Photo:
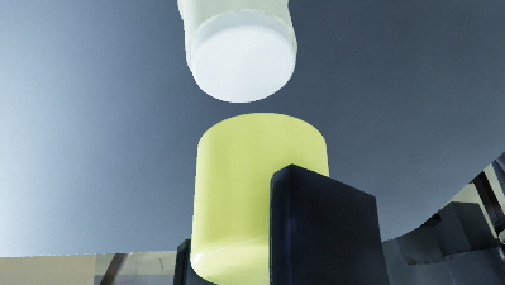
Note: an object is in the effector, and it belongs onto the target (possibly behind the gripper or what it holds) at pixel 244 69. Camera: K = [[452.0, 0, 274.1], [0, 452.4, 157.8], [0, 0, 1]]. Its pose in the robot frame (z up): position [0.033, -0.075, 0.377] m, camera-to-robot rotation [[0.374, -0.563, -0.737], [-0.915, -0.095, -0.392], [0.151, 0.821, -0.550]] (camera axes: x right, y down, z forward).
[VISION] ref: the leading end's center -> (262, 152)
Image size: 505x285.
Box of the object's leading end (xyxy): [198, 112, 325, 183]
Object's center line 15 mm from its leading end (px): (263, 207)
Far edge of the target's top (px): (250, 103)
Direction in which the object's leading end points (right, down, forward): [-0.03, -0.84, 0.54]
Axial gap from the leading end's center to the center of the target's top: 16 mm
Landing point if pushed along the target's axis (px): (254, 103)
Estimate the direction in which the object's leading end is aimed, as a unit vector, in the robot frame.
[0.06, -0.10, -0.99]
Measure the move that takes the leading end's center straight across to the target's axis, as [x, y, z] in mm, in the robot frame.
[11.0, 6.4, 0.0]
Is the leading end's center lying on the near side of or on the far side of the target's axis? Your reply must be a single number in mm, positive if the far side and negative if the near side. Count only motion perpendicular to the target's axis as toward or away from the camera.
13
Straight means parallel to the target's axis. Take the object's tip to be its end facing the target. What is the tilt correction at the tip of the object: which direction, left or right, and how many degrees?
Left, 7°
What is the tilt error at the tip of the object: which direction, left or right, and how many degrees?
Right, 7°
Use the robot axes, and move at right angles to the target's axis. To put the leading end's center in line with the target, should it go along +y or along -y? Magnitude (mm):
+y, 6 mm
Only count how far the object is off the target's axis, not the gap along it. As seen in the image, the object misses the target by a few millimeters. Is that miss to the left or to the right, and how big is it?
To the right, 1 mm
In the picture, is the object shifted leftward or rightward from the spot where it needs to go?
It's shifted rightward.
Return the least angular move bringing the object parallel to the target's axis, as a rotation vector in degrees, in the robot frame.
[6, 4, 0]
